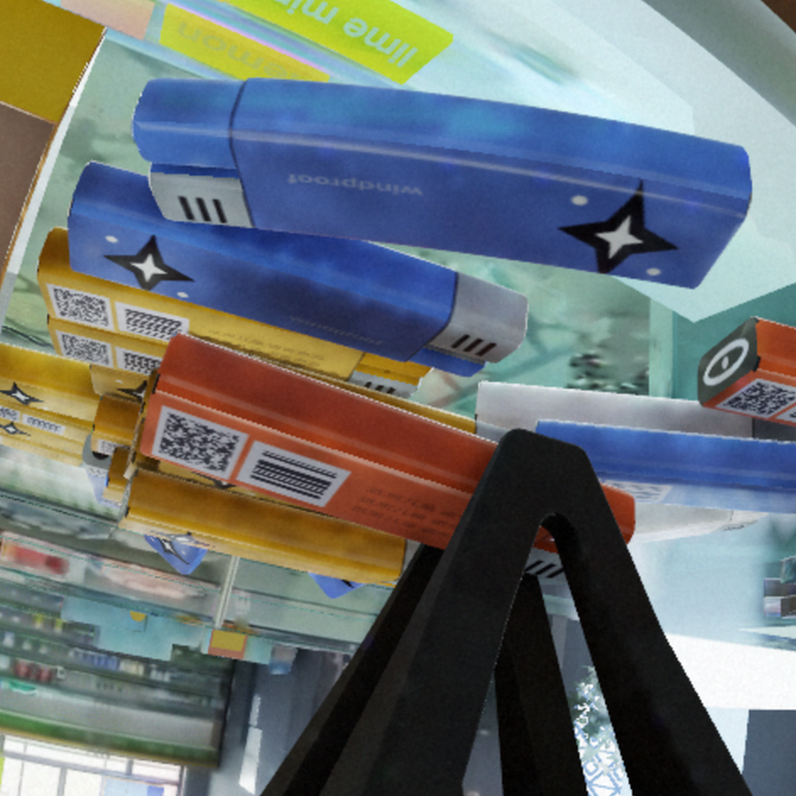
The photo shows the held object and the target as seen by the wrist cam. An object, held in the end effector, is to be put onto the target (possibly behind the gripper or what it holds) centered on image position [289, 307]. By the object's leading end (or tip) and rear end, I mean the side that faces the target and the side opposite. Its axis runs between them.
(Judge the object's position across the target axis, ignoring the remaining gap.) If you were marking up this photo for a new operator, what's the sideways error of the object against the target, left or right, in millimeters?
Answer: Right, 23.2 mm
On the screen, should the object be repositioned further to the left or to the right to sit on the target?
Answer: It should be repositioned further to the left.
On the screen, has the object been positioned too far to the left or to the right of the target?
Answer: It has been positioned too far to the right.
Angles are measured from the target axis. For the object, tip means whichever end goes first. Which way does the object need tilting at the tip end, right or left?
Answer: Left
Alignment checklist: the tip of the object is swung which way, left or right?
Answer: right
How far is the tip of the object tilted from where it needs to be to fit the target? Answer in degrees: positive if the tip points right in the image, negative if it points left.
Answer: +2°
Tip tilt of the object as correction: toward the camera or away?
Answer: As correction, the tip should be tilted 14° toward the camera.
